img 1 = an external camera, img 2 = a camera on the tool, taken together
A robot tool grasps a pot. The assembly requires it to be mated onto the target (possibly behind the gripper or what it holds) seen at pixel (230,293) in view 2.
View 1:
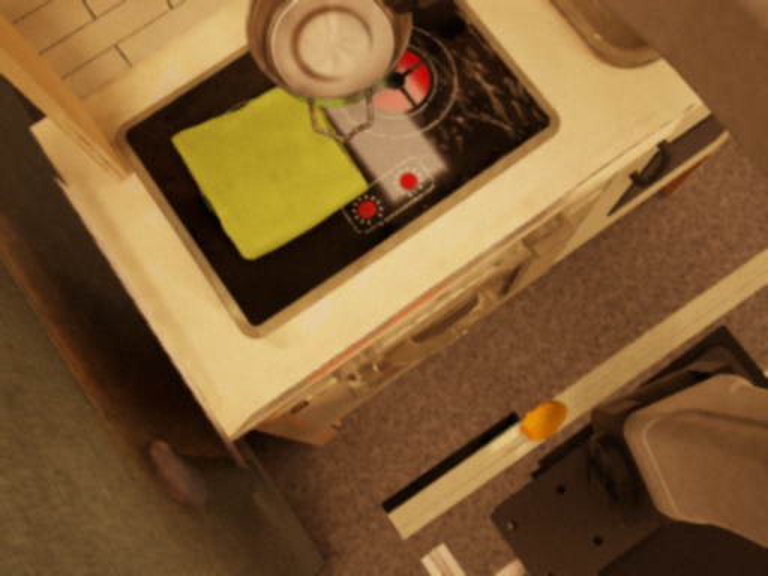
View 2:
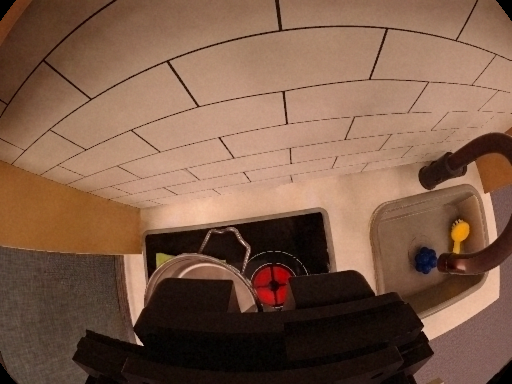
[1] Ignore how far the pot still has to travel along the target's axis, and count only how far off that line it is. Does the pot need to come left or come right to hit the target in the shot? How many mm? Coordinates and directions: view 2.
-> Left, 12.6 mm
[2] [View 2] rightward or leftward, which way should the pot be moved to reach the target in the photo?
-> leftward
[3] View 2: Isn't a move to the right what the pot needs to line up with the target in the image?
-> No
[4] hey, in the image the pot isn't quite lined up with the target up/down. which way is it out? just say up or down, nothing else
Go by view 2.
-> up
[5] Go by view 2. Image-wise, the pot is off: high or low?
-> High
